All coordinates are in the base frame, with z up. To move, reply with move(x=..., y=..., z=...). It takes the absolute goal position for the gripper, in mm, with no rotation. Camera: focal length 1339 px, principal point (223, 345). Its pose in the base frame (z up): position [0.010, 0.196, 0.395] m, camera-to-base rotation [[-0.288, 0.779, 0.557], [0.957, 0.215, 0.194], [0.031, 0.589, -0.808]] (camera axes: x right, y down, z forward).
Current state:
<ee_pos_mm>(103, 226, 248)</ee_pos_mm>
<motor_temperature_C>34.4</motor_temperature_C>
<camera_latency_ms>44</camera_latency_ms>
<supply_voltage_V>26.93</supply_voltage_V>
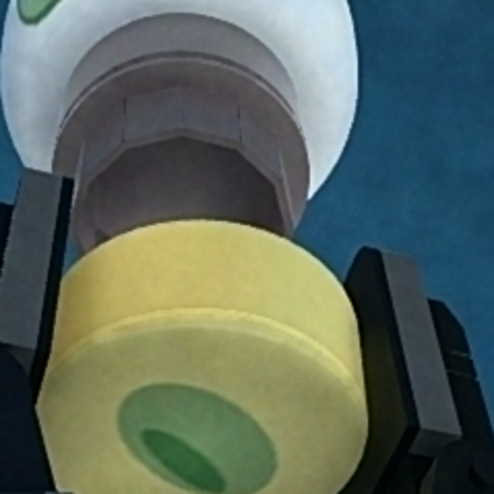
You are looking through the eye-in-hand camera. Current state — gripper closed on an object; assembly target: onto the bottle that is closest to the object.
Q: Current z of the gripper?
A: 248
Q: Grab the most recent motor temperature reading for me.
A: 34.4 C
